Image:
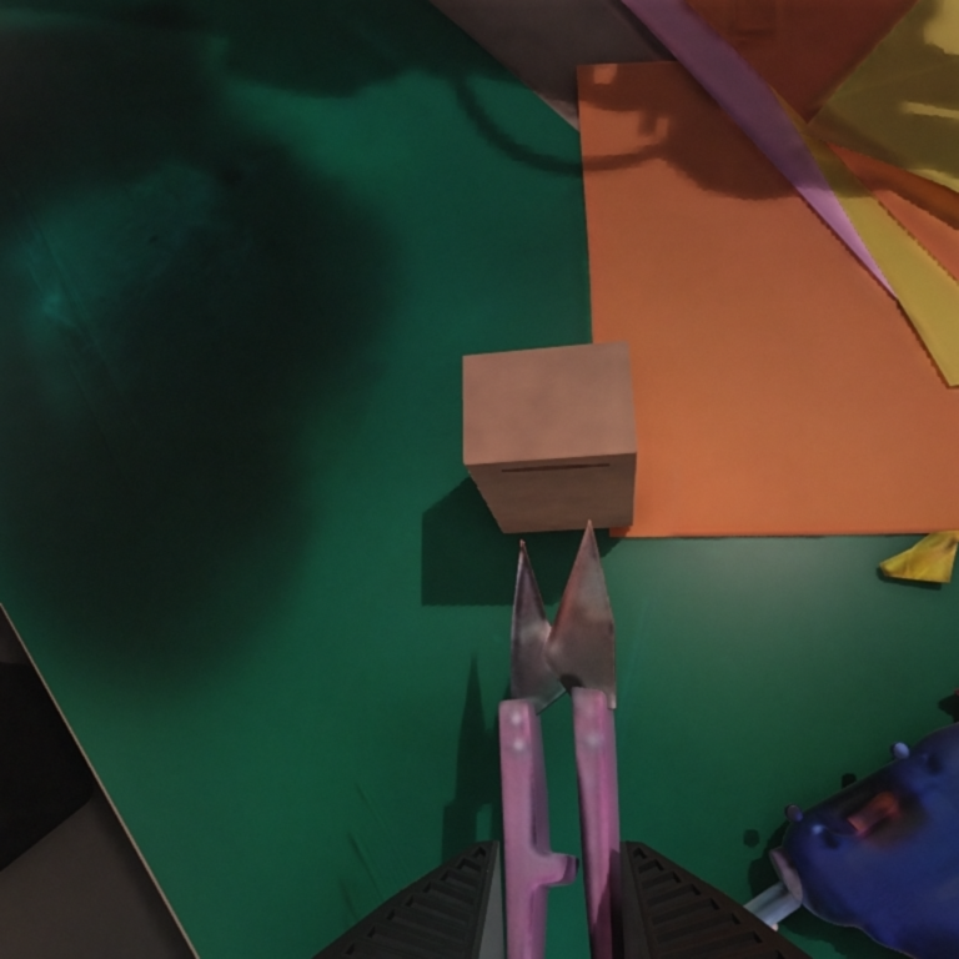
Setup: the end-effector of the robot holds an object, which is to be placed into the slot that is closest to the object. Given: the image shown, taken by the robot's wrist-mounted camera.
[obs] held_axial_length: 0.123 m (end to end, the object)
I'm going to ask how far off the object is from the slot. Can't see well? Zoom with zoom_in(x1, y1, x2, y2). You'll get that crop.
zoom_in(220, 380, 790, 950)
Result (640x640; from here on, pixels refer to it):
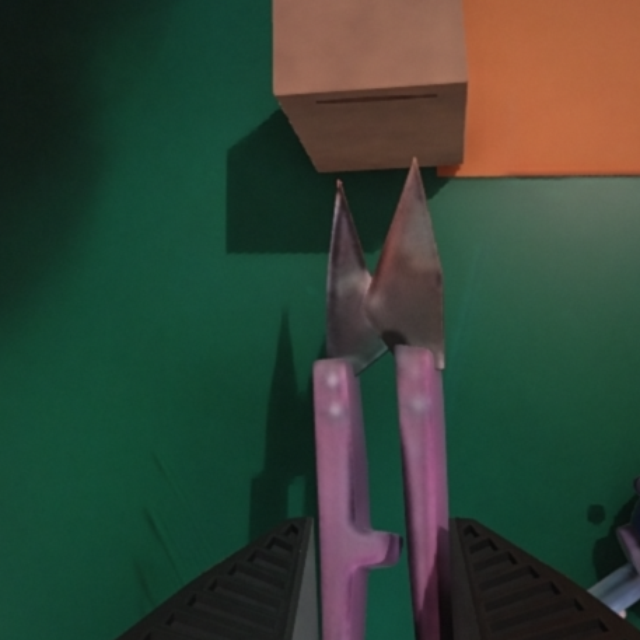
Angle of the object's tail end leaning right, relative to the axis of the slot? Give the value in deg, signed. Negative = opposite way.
0
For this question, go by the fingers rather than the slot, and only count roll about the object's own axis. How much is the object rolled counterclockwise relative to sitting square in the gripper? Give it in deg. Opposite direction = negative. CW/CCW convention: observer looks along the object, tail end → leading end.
28
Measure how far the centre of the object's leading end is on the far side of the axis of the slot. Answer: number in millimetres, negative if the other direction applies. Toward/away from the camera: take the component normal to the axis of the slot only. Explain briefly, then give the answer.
Leading end at (376, 168), slot at (376, 98)
Gap along the axis ≈ 16.8 mm
Pushed straight in, it lands at (373, 99)
Its miss has a component of 0.2 px to the far side
Scale that way ≈ 1.44 px/mm
Offset = 0.2 / 1.44 = 0.1 mm
=> 0.1
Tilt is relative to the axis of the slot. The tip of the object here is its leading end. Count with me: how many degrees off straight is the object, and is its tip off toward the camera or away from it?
13 degrees, away from the camera.
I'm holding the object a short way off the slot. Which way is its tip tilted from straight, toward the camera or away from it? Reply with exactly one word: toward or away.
away
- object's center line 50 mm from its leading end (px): (387, 394)
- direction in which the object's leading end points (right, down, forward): [0.01, -0.85, 0.53]
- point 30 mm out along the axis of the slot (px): (381, 226)
